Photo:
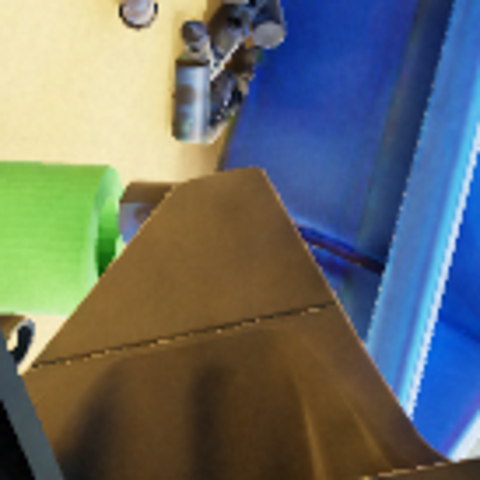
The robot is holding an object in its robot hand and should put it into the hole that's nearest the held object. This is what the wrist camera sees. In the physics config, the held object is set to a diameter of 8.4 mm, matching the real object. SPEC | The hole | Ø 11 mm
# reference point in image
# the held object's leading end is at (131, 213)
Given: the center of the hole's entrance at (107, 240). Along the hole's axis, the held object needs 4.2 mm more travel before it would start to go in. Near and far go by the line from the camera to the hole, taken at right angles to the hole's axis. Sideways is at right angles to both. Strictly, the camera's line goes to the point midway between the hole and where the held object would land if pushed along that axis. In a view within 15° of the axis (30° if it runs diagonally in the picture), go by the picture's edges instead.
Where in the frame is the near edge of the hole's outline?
(96, 240)
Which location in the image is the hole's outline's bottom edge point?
(103, 286)
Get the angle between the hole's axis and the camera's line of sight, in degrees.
75 deg
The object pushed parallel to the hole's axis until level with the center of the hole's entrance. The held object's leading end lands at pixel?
(100, 211)
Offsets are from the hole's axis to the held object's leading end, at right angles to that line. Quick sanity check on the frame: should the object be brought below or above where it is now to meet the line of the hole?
Below
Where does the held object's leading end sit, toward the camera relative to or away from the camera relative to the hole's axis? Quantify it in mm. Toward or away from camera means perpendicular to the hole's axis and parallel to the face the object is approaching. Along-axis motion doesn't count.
Toward, 4.5 mm
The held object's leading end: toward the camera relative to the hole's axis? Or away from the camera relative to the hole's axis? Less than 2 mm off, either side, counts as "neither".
Toward
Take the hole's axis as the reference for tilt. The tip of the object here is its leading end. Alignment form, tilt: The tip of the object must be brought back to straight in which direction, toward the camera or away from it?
The tip must be brought back 14° toward the camera.
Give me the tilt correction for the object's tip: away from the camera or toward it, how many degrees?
Toward the camera, 14°
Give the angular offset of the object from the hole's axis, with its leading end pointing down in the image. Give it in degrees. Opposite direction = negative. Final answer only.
-1
